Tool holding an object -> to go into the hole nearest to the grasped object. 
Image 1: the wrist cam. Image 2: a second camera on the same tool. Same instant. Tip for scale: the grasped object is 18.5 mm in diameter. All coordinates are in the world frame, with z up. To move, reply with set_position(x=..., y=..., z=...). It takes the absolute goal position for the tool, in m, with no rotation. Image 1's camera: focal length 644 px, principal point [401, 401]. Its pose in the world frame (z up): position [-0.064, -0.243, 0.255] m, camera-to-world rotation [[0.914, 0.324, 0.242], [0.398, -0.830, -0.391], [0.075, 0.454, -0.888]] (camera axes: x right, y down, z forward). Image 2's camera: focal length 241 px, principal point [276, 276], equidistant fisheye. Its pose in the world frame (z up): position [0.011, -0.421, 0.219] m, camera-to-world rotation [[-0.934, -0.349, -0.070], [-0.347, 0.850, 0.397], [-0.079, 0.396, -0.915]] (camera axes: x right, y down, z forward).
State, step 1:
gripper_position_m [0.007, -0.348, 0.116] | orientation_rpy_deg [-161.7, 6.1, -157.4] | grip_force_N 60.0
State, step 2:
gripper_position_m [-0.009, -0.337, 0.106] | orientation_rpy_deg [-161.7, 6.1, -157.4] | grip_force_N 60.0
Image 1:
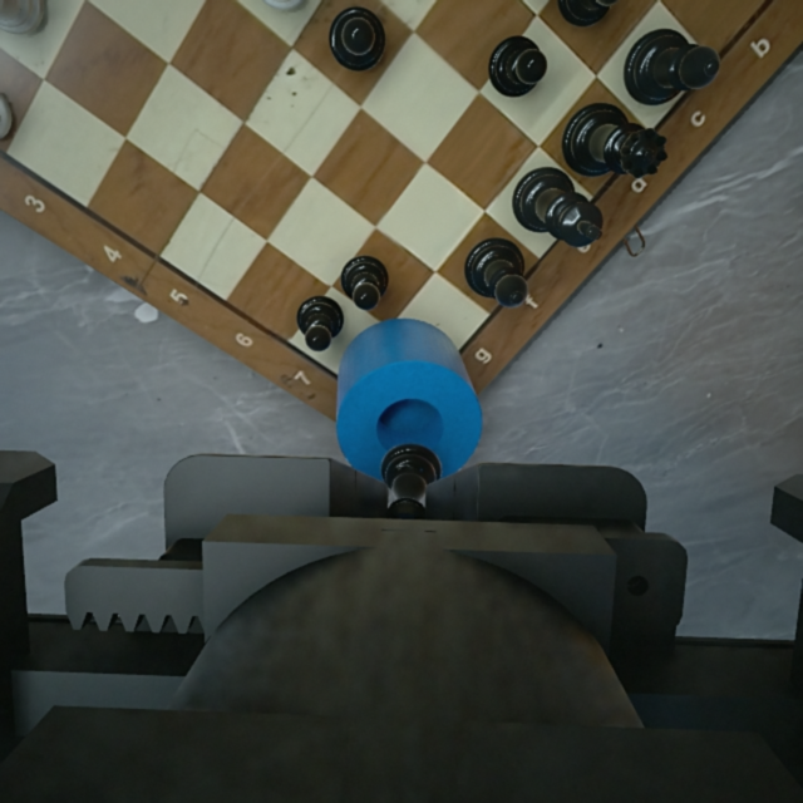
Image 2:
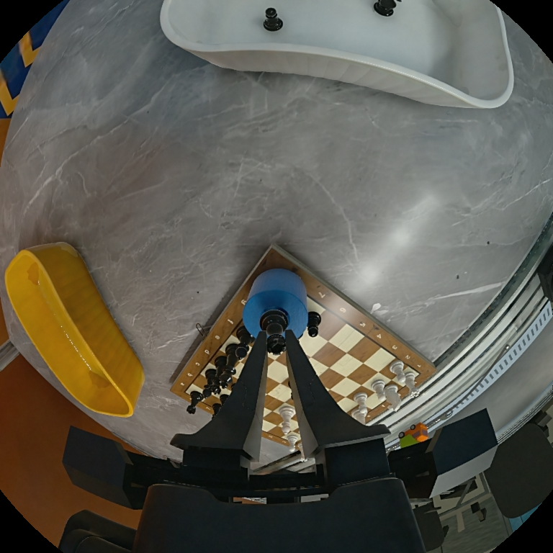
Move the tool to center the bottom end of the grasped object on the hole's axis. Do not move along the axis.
set_position(x=-0.011, y=-0.331, z=0.106)
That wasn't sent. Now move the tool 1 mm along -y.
set_position(x=-0.009, y=-0.338, z=0.106)
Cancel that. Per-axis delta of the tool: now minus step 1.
[-0.016, 0.011, -0.010]
